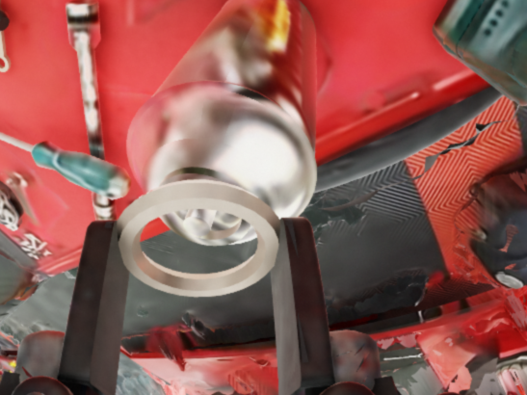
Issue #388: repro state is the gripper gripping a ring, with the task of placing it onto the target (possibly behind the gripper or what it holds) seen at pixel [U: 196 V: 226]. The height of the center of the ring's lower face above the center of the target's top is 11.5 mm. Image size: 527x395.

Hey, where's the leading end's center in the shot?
[199, 237]

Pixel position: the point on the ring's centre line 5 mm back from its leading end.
[198, 253]

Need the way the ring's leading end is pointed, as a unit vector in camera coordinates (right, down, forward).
[0.06, -0.68, 0.73]

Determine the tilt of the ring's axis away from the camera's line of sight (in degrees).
50°

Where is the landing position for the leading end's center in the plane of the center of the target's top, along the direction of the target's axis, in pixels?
[210, 205]

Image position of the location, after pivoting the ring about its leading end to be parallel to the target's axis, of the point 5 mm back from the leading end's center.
[193, 253]

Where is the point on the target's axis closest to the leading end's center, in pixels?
[184, 257]

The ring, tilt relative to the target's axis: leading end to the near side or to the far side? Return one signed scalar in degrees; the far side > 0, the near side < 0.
4

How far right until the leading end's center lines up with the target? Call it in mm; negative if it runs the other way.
-1.6

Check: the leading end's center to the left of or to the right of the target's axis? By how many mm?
right, 1.6 mm

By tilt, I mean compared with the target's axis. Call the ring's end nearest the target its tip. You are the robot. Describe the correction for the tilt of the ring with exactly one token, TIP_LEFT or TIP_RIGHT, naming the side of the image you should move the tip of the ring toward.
TIP_RIGHT

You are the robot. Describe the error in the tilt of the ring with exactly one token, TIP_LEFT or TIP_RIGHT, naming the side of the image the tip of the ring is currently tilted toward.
TIP_LEFT

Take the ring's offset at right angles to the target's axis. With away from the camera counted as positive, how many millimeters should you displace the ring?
10.3 mm

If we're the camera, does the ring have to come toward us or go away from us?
away from us
